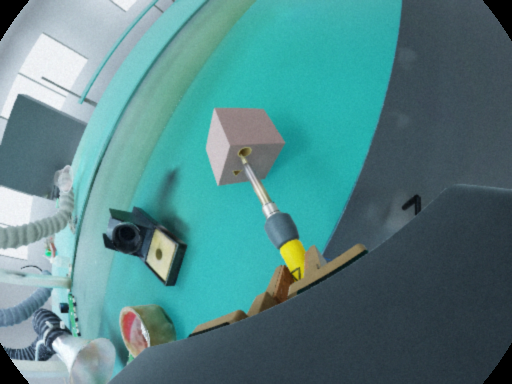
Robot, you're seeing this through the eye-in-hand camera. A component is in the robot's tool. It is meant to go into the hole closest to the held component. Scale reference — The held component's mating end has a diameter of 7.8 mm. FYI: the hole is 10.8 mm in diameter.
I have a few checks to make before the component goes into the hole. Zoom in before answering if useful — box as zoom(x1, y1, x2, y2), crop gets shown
zoom(190, 110, 290, 210)
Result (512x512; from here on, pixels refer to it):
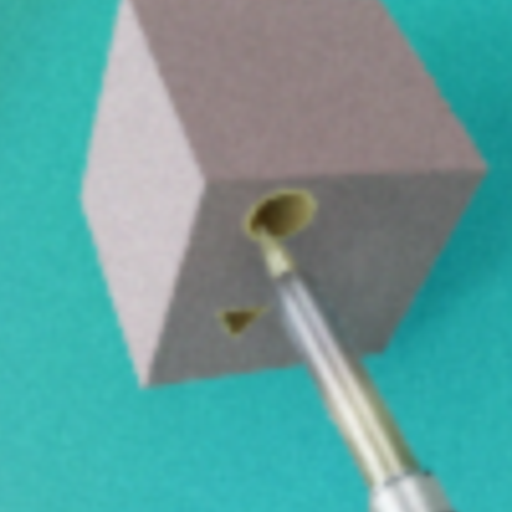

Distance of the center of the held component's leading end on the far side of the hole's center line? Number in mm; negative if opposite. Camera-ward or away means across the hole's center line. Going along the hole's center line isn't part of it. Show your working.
Leading end at [259, 226], hole at [280, 216]
Gap along the axis ≈ 1.1 mm
Pushed straight in, it lands at [257, 221]
Its miss has a component of 4.9 px closer to the camera
Scale that way ≈ 3.56 px/mm
Offset = 4.9 / 3.56 = 1.4 mm
So: -1.4

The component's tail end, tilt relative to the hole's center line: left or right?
right

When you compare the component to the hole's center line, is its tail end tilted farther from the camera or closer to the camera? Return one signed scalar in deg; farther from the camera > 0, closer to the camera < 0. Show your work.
Leading end at [259, 226]
50 mm back along its center line: [382, 455]
If it were straight, that would be at [372, 481]
The difference has a component of 17.1 px closer to the camera
At about 2.67 px/mm, that's 17.1 / 2.67 = 6.4 mm
Its tail end leans asin(6.4 / 50) = 7° that way, so its leading end points farther from the camera
So: -7

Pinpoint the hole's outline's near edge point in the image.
[272, 197]

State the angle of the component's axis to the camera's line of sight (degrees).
46

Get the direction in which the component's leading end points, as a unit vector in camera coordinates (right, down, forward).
[-0.39, -0.75, 0.54]

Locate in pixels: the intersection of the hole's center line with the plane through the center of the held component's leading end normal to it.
[282, 220]
